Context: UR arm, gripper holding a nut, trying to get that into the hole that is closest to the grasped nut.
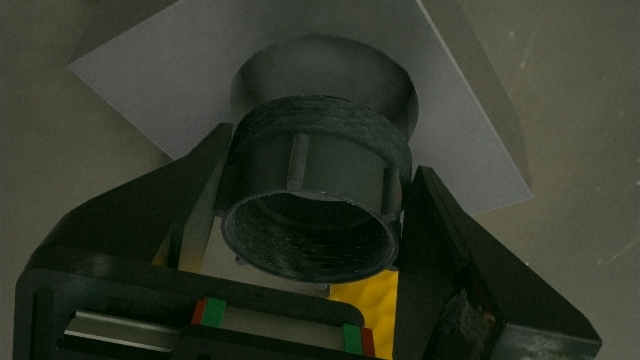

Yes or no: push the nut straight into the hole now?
No. Swing the nut's back end 3 degrees nearer to the camera, pivoting on its leading end. Move the nut 5.4 mm nearer to the camera. Then push it straight in.
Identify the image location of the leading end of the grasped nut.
(321, 155)
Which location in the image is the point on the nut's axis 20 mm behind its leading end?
(313, 207)
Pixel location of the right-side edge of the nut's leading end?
(409, 167)
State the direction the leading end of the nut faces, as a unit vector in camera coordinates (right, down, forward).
[0.12, -0.80, 0.59]
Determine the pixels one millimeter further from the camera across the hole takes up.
2.2
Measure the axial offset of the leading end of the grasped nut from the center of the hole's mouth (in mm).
14.2
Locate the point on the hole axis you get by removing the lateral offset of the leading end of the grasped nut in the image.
(320, 144)
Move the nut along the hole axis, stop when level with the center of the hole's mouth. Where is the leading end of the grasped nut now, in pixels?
(324, 124)
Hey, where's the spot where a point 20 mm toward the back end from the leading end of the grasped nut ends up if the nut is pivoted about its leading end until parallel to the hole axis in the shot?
(315, 205)
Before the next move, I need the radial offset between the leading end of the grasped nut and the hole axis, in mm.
5.4
